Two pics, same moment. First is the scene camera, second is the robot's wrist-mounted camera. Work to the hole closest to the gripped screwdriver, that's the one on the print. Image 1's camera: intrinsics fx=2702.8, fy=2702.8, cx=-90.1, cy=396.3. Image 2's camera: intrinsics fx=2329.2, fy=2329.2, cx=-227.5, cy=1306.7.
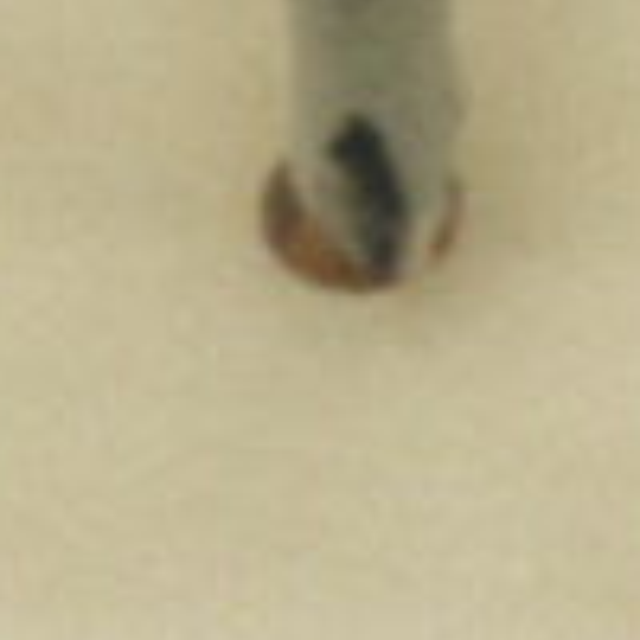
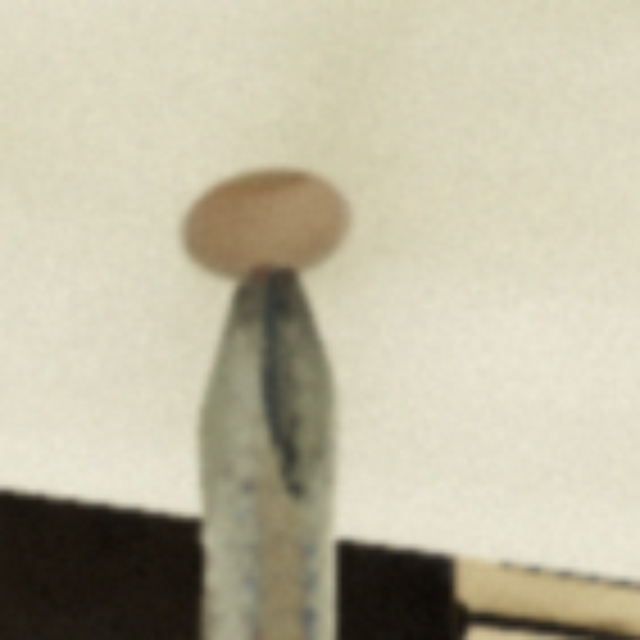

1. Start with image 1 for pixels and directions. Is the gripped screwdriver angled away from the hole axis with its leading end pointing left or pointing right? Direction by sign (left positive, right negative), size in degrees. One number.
0

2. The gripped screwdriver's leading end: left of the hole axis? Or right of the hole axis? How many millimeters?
Right, 1 mm

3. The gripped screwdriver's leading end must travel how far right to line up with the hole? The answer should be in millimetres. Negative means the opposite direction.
-1

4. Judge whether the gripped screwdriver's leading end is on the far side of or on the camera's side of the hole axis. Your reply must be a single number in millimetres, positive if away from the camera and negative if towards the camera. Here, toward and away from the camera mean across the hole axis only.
-4

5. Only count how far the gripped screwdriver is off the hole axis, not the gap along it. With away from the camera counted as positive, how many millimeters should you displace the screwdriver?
4 mm
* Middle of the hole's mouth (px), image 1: (359, 208)
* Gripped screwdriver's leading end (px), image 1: (384, 256)
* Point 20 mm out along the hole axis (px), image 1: (348, 29)
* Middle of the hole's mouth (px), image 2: (265, 228)
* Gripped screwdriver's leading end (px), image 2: (269, 278)
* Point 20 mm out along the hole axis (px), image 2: (265, 457)
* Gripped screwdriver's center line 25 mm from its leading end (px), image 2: (269, 559)
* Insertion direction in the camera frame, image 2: [0.05, -0.98, 0.22]
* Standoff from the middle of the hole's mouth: 1 mm
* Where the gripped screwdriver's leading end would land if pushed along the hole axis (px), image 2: (269, 266)
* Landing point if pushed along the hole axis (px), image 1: (384, 264)

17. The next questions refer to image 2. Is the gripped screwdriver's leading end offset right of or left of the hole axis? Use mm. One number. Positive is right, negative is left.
0
